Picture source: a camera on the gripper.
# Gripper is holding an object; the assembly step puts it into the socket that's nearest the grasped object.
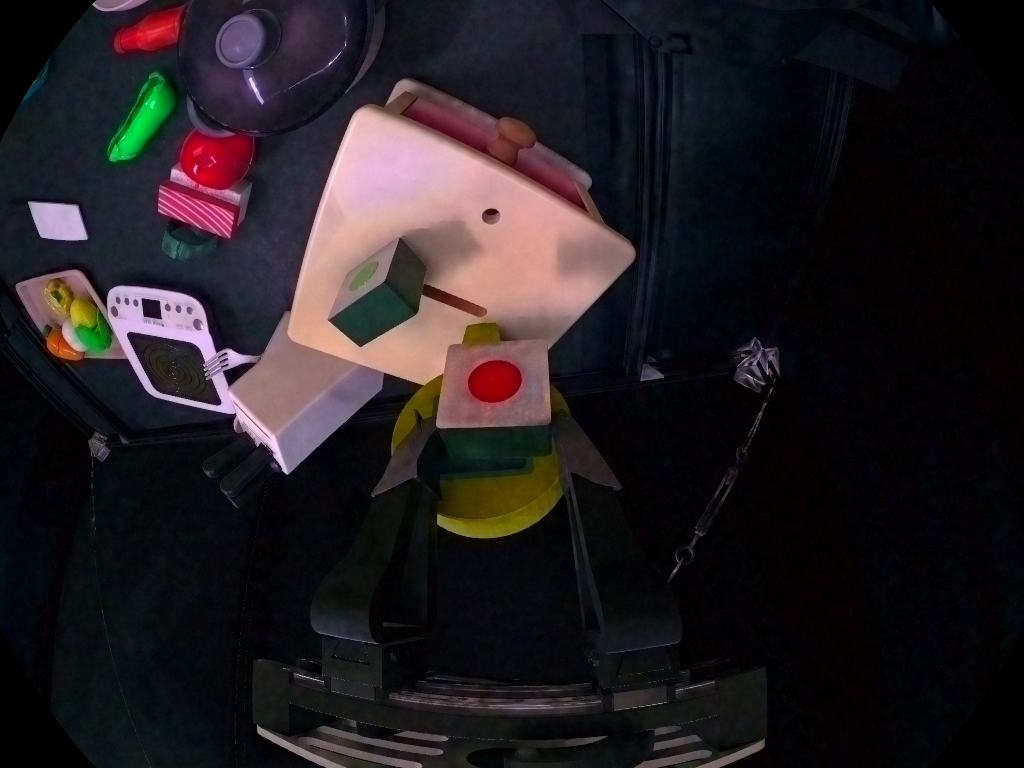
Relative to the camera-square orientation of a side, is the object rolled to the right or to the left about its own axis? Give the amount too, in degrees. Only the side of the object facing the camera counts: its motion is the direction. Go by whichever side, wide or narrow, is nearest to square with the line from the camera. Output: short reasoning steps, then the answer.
Across its leading end, its midline runs from [454, 417] to [550, 413]
Square to the camera, that would run from [454, 424] to [548, 405]
So it's rolled about 11° to the left
=> 11° left

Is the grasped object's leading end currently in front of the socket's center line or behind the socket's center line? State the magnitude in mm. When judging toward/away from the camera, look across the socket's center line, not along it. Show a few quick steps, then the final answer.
Leading end at [501, 415], socket at [479, 431]
Gap along the axis ≈ 21.6 mm
Pushed straight in, it lands at [507, 443]
Its miss has a component of 18.9 px toward the viewer
Scale that way ≈ 1.96 px/mm
Offset = 18.9 / 1.96 = 9.6 mm
=> 9.6 mm in front

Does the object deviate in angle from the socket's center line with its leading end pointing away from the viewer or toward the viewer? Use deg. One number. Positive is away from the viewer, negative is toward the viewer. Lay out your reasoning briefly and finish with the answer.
If it were straight, the object would be seen about 35° from end-on
It's seen about 34° from end-on
Its back end leans 35 - 34 = 1° toward the viewer, so its leading end points away from the viewer
=> 1

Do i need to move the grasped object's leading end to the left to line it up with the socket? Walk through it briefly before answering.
Leading end at [501, 415], socket at [479, 431]
Gap along the axis ≈ 21.6 mm
Pushed straight in, it lands at [507, 443]
Its miss has a component of 24.3 px to the right
Scale that way ≈ 2.31 px/mm
Offset = 24.3 / 2.31 = 10.5 mm
=> yes

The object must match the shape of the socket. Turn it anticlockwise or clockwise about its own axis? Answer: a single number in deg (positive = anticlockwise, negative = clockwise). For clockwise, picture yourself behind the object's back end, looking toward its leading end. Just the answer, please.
3

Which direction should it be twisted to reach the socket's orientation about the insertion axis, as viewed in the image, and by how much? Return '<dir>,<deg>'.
counterclockwise,3

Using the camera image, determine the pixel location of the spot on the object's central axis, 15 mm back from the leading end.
[496, 391]

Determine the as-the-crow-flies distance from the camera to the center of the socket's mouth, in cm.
17.2 cm

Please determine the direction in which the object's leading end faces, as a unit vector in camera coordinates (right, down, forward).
[0.09, 0.62, 0.78]

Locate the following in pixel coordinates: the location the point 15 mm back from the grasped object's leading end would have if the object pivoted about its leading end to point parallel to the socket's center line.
[496, 391]

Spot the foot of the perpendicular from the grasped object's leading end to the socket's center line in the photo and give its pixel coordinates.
[470, 403]
